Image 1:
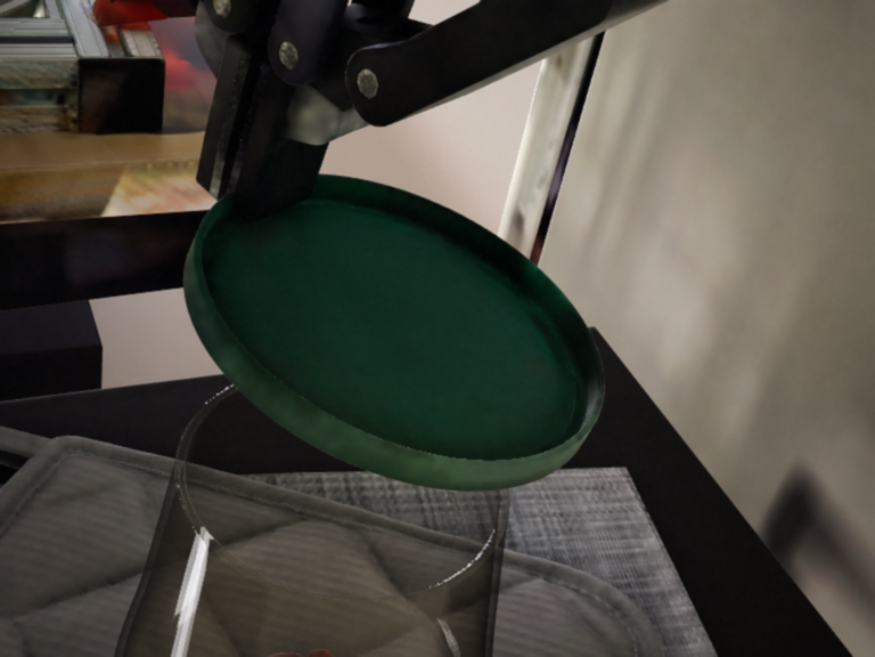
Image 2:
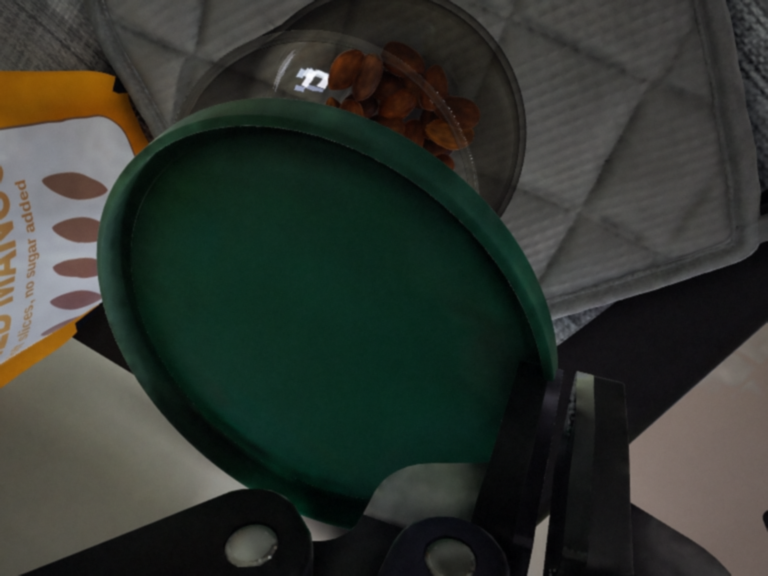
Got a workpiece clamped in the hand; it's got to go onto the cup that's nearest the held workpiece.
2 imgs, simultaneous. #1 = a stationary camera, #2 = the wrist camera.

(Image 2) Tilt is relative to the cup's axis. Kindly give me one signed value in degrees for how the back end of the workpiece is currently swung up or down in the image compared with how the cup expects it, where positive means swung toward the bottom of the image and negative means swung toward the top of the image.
+8°

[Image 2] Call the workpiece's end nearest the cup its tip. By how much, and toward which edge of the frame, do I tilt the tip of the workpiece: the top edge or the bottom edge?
8° toward the bottom edge

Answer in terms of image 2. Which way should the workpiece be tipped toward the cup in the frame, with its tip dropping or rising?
dropping

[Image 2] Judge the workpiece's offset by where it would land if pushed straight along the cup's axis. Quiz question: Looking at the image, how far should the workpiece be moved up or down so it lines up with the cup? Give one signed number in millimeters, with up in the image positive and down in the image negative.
+19 mm

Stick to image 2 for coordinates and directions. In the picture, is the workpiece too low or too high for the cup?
It's too low in the picture.

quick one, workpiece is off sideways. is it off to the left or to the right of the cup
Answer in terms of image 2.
to the right

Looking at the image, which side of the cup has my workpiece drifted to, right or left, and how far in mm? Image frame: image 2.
Right, 6 mm

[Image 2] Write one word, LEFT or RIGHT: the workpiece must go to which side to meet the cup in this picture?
LEFT

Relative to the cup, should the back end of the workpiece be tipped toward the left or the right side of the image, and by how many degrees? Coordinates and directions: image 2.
Toward the right side, 10 degrees

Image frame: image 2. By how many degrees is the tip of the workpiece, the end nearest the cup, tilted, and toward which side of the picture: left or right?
10° to the right
